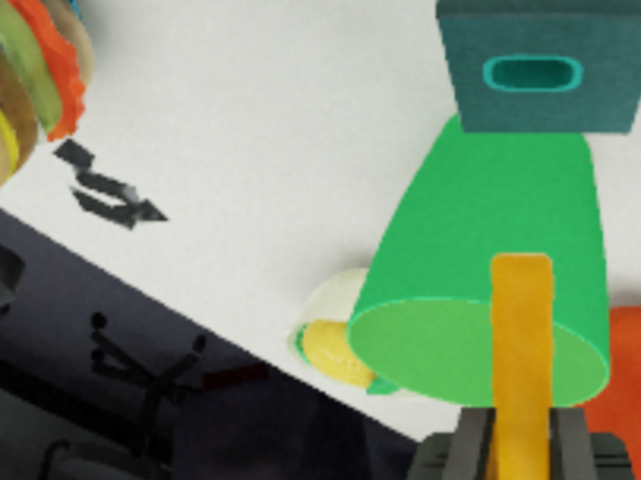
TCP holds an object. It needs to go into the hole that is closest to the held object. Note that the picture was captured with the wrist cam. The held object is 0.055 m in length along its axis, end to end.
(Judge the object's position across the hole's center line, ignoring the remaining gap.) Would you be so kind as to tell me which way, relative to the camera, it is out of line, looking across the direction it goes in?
Away from the camera
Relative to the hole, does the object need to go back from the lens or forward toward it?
Forward toward the lens, 4 mm.
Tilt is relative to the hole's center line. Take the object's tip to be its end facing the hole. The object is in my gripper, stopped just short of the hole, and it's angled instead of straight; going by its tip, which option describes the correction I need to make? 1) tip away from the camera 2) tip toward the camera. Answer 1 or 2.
1
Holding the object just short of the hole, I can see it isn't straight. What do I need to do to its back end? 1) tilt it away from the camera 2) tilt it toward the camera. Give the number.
2
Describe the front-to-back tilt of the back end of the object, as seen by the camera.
Leaning away from the camera
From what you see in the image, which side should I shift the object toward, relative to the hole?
The right
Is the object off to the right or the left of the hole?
It's off to the left.
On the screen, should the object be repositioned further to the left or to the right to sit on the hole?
It should be repositioned further to the right.
